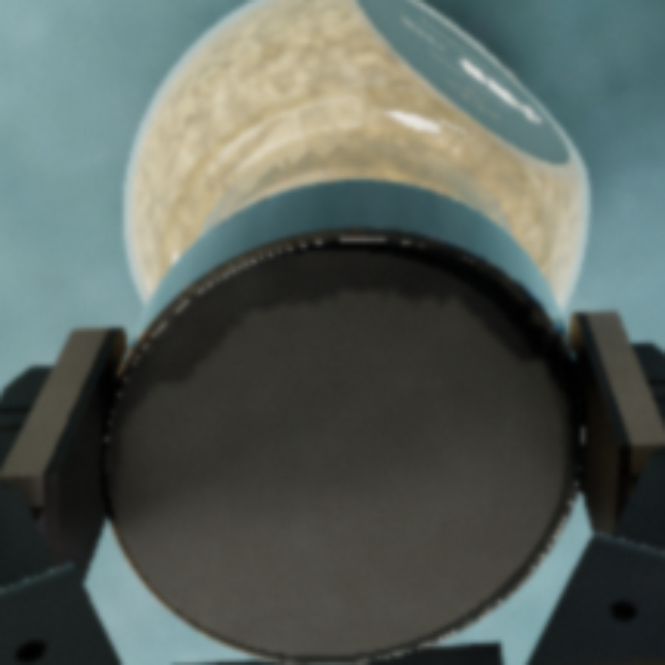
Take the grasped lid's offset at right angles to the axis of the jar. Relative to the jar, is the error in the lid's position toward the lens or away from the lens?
Toward the lens
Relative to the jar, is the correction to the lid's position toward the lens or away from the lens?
Away from the lens
